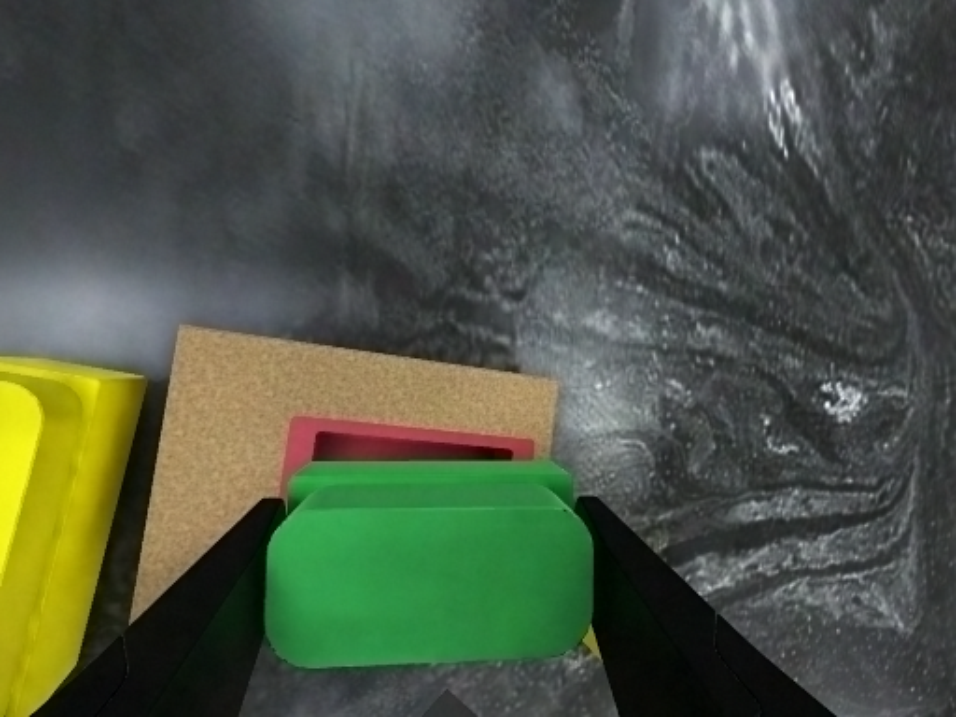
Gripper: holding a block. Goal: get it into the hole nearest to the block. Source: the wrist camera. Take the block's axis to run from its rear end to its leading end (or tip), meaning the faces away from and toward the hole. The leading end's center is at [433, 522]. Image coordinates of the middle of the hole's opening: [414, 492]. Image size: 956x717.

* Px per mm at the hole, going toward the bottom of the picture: 3.1
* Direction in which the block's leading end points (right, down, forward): [-0.10, 0.03, 0.99]
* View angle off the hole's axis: 18°
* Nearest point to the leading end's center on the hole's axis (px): [436, 522]
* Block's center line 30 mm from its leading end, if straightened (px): [465, 567]
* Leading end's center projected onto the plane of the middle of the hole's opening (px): [411, 491]
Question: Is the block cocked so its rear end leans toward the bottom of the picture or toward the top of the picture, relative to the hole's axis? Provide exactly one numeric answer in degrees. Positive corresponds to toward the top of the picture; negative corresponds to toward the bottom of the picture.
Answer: +1
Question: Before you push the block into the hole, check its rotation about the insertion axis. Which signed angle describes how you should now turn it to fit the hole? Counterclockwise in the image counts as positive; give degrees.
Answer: -7°
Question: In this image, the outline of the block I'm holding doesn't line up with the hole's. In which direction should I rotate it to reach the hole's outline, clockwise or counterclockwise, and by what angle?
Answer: Clockwise, 7°.
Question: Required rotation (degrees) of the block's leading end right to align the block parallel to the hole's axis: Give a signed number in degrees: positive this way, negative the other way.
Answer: -12
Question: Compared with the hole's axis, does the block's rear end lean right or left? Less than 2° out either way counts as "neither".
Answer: Left
